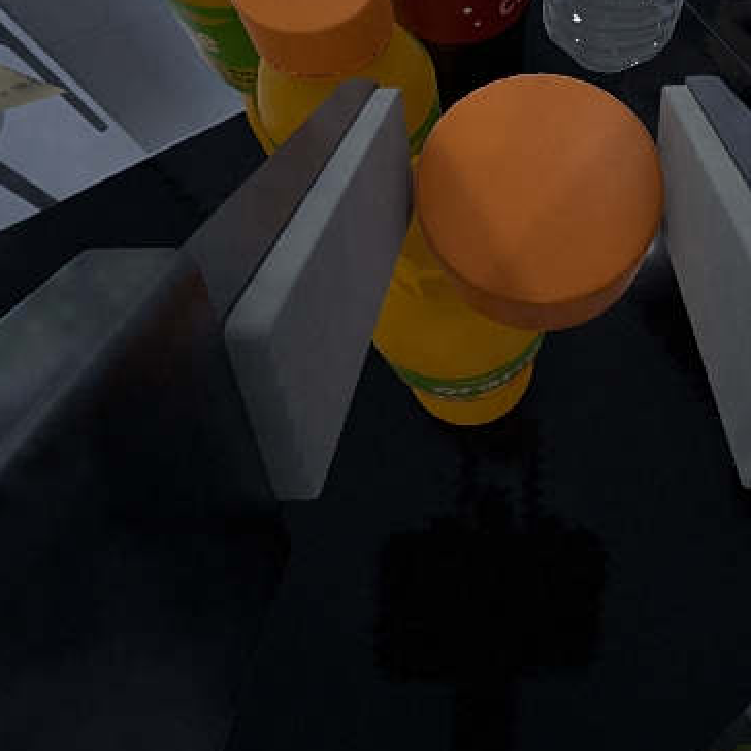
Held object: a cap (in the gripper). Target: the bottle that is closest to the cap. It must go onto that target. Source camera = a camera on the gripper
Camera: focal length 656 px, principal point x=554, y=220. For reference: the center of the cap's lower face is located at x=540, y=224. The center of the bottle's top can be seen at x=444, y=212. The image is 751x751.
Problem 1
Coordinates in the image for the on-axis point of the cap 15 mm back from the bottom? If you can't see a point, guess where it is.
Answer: x=539, y=188

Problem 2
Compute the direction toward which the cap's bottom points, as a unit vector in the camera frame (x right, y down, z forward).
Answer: [-0.02, 0.32, 0.95]

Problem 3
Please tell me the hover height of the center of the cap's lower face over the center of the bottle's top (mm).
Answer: 21.9 mm

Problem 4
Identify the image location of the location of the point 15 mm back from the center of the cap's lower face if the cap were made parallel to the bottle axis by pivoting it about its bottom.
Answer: x=547, y=180

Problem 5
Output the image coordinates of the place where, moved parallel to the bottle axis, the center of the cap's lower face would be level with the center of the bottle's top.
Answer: x=532, y=270

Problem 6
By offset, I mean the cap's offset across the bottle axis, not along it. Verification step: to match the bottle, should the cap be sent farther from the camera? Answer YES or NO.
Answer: YES

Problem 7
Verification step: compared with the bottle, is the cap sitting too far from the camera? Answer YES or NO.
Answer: NO

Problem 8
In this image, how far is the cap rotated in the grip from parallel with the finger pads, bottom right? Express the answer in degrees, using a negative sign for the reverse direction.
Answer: 0

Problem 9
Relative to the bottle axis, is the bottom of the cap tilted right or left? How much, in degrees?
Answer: Right, 4°

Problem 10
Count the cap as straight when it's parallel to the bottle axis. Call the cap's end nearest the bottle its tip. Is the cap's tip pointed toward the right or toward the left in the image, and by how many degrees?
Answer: Toward the right, 4°

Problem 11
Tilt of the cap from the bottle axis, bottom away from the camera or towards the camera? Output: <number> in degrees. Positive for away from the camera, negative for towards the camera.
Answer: 4

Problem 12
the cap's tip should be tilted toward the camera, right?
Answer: yes
